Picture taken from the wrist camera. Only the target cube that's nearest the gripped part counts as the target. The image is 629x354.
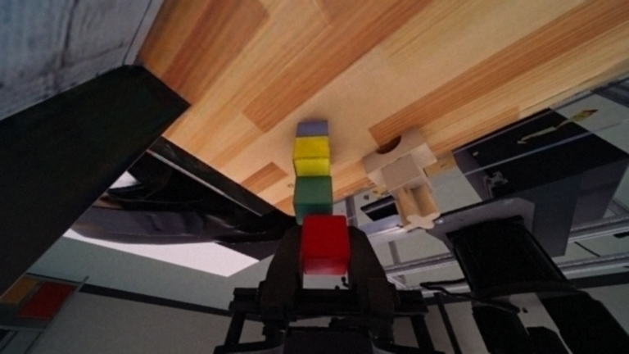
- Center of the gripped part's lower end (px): [324, 226]
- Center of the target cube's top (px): [313, 215]
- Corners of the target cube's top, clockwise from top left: [292, 204], [333, 203], [332, 225], [297, 225]
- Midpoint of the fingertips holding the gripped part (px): [324, 235]
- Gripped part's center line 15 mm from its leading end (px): [324, 245]
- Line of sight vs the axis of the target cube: 58 degrees
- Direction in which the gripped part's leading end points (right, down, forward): [0.02, -0.71, 0.70]
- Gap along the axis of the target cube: 8.8 mm
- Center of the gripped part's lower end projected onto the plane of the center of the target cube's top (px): [324, 215]

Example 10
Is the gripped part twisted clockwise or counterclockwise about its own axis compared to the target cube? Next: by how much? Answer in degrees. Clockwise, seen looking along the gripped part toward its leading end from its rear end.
1 degree clockwise

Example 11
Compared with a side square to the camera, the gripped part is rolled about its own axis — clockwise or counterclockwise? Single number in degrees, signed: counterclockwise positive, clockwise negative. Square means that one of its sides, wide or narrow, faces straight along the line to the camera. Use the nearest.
0

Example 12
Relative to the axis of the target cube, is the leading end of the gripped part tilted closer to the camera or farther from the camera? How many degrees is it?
1 degree farther

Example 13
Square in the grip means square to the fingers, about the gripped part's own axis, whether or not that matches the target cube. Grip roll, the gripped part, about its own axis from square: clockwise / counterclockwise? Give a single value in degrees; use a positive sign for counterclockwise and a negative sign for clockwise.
0
